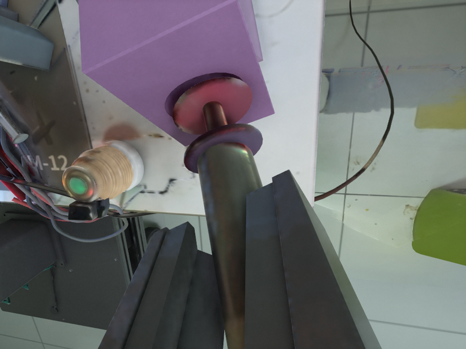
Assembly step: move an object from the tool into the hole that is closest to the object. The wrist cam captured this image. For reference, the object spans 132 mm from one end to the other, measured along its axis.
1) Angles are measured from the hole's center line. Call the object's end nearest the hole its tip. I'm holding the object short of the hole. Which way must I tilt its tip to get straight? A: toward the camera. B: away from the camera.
A
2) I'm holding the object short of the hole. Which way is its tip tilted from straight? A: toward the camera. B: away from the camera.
B
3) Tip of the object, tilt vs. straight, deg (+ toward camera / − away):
-14°
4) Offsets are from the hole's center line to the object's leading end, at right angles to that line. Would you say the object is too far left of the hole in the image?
No
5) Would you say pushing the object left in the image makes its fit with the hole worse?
No
